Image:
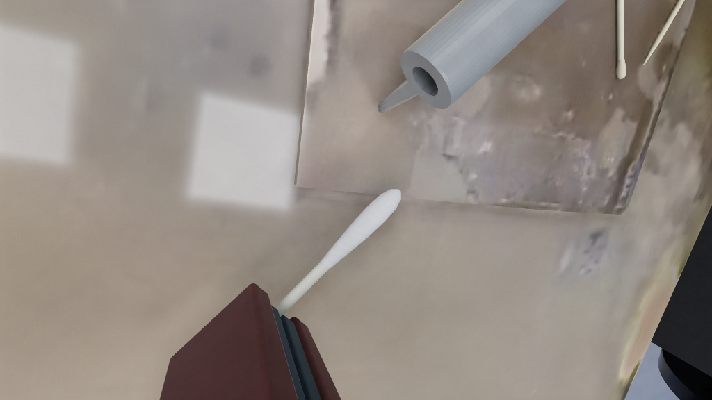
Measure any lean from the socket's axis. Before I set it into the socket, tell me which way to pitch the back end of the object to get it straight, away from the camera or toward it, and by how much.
Away from the camera by 4°
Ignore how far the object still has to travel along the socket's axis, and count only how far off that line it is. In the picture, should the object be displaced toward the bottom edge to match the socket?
No
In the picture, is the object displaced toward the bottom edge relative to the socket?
Yes
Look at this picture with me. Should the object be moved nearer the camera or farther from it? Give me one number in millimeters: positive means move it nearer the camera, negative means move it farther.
+13.7 mm
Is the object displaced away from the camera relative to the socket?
Yes
